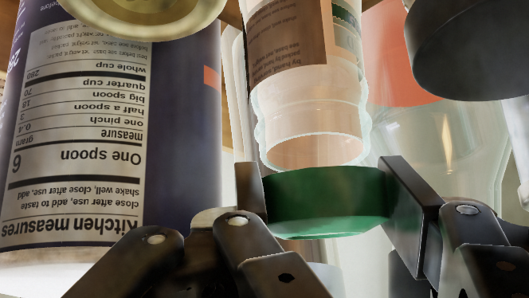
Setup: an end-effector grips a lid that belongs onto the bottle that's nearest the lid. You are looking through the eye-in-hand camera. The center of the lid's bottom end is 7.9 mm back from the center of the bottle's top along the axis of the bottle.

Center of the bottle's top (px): (314, 155)
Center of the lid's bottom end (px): (317, 179)
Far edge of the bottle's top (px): (316, 175)
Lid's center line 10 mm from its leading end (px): (320, 211)
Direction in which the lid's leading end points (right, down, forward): [-0.06, -0.97, 0.23]
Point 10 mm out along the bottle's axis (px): (317, 185)
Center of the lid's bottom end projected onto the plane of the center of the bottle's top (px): (315, 155)
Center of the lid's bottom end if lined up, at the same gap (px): (316, 179)

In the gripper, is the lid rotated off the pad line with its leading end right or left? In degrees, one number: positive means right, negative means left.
-1

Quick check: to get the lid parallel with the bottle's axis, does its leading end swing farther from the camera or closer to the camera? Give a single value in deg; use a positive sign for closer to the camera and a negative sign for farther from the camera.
-10

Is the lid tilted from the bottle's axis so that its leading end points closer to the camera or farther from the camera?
Closer
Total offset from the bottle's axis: 0.3 mm
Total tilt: 10 degrees
